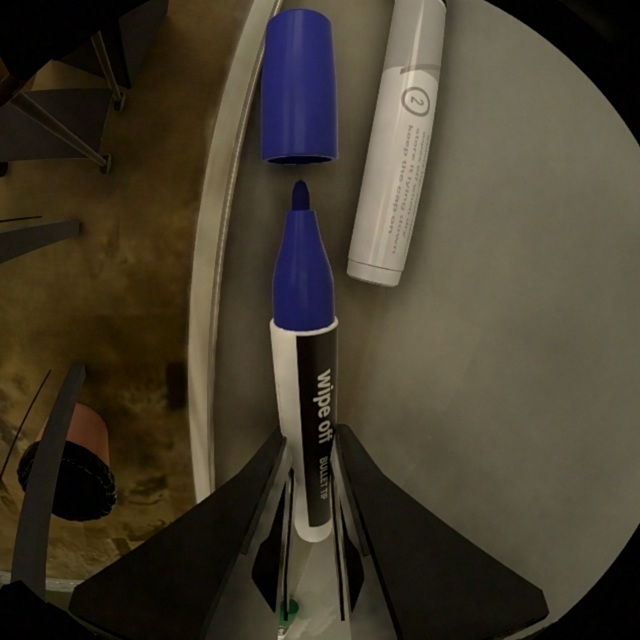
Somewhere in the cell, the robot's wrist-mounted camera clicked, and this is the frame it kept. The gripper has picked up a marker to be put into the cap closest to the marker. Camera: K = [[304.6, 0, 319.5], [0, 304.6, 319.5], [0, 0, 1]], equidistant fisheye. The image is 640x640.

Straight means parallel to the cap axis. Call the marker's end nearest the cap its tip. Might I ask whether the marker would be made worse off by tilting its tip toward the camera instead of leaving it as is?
No
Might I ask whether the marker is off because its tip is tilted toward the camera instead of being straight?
No
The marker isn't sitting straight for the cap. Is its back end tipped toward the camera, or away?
Toward
